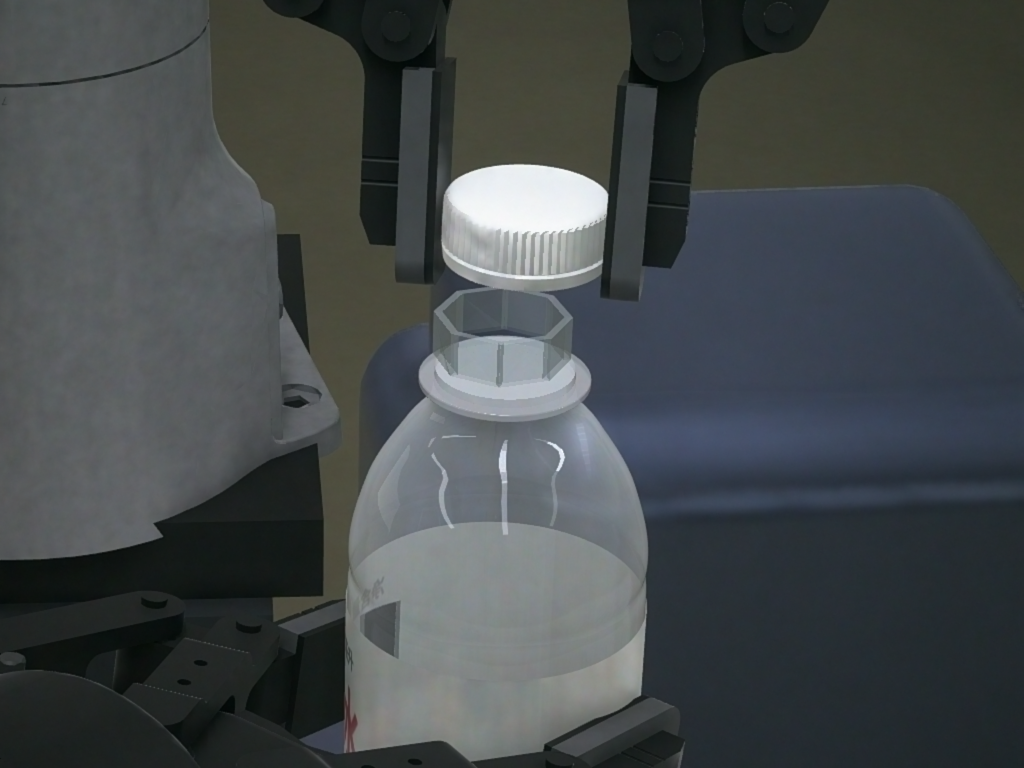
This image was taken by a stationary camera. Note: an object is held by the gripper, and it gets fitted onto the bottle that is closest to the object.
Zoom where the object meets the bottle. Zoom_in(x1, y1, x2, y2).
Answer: zoom_in(300, 90, 650, 440)
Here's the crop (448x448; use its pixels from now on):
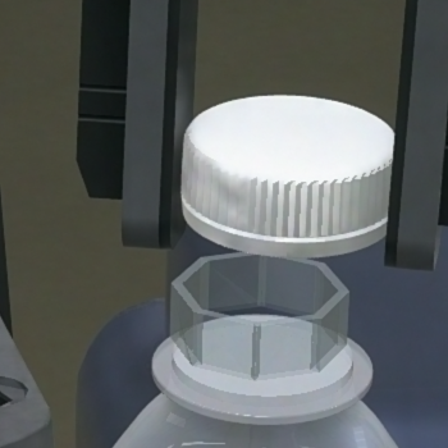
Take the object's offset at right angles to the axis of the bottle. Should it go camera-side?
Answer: Yes.
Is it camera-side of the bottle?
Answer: No.
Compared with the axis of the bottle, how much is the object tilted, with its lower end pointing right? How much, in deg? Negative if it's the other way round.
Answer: -1
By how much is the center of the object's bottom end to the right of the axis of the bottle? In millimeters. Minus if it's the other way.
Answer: 3.6
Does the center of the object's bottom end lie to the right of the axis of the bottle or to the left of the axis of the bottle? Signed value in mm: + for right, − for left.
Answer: 3.6
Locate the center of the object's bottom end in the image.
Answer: (288, 214)
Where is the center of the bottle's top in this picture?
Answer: (259, 287)
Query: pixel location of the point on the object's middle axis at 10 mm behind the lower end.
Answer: (291, 147)
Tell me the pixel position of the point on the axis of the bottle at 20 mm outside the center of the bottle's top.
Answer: (264, 154)
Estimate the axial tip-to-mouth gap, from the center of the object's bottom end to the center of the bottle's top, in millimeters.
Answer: 10.3 mm
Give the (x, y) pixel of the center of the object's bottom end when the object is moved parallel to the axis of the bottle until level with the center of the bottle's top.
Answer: (285, 282)
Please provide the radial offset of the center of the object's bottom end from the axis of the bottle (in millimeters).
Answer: 4.1 mm
